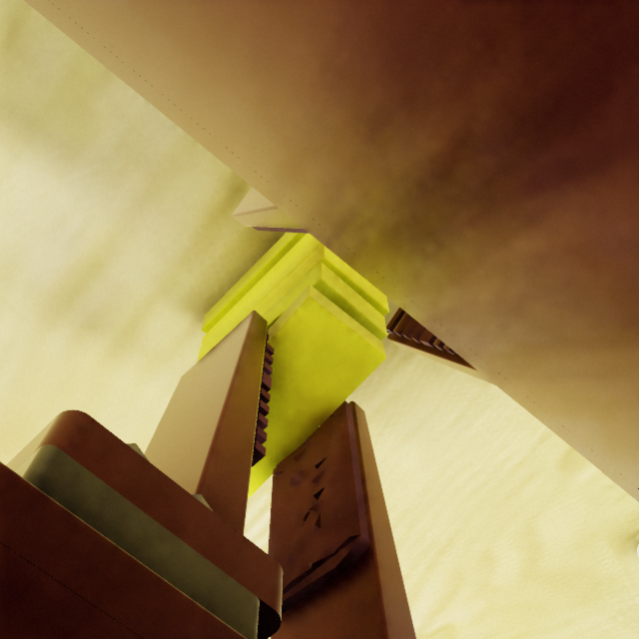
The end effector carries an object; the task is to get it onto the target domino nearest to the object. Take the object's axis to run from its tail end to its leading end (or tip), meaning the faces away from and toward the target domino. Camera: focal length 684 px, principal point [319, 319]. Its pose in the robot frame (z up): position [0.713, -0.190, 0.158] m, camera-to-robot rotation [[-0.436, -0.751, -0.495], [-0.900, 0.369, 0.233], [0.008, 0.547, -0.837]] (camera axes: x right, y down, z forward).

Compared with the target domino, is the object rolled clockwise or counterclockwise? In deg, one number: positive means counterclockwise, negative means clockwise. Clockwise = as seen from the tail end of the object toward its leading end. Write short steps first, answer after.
Across its leading end, its midline runs from [238, 361] to [312, 415]
Matched to the target domino, that would run from [241, 359] to [310, 417]
So it's rolled about 4° counterclockwise
Final answer: 4
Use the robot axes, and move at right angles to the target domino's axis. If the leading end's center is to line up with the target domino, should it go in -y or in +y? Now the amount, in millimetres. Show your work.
Move right ≈ 0.8 mm, along [-0.51, -0.86, 0.00]
Move away from the camera ≈ -0.2 mm, along [-0.86, 0.51, 0.00]
y: 0.8 × -0.86 + -0.2 × 0.51 = -0.8 mm
Final answer: -y, 0.8 mm
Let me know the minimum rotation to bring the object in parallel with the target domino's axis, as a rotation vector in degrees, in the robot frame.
[-5, -9, 0]
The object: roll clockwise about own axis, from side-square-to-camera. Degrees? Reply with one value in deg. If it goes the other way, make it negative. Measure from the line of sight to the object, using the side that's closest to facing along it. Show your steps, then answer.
Across its leading end, its midline runs from [238, 361] to [312, 415]
Square to the camera, that would run from [228, 385] to [323, 391]
So it's rolled about 36° clockwise
Final answer: 36
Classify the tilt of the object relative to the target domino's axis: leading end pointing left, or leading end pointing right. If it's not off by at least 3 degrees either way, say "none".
none
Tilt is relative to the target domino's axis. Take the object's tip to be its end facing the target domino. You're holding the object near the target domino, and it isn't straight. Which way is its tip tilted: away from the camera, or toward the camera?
away
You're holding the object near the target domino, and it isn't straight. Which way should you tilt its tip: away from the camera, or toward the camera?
toward
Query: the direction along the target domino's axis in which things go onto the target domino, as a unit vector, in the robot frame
[0.00, 0.00, -1.00]
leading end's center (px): [276, 388]
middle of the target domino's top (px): [281, 370]
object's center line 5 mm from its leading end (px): [275, 400]
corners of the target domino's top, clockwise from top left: [179, 402], [320, 277], [389, 336], [248, 448]
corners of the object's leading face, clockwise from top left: [309, 283], [383, 342], [247, 481], [174, 433]
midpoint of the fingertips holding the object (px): [273, 397]
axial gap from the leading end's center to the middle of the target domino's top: 6.3 mm
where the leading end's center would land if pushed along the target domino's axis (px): [277, 370]
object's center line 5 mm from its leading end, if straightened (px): [275, 404]
